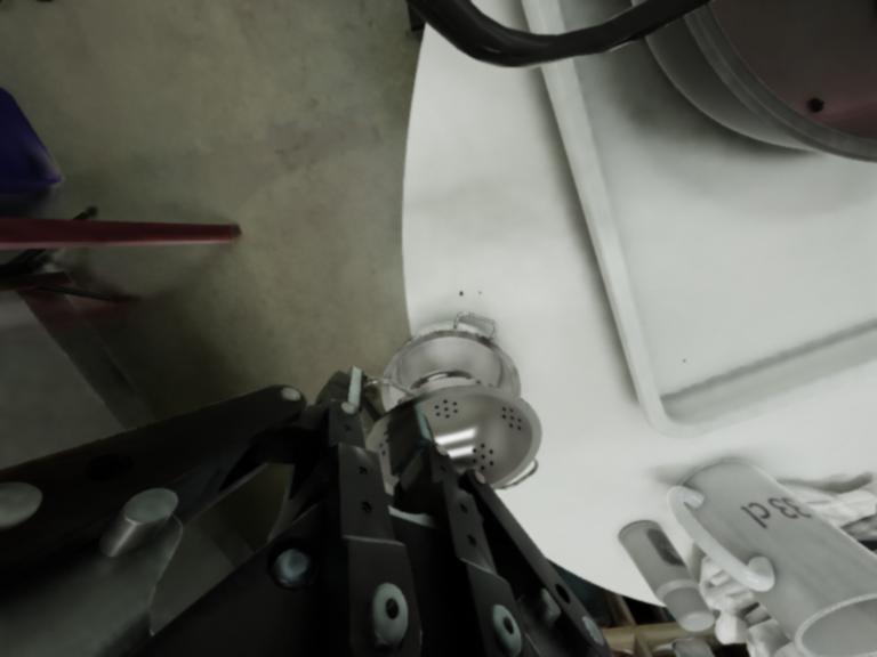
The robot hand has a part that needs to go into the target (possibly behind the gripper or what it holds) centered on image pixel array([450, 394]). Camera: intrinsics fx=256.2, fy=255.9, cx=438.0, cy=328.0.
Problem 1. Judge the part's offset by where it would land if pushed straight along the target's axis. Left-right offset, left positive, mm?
4 mm
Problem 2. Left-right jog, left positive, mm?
-4 mm
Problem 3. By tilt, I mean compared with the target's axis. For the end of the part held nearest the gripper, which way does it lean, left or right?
right
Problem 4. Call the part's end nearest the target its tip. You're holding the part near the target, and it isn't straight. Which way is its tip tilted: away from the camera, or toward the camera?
toward
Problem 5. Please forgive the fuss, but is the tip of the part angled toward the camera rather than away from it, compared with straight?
Yes
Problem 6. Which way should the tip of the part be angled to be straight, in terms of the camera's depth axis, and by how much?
Away from the camera, 9.7°
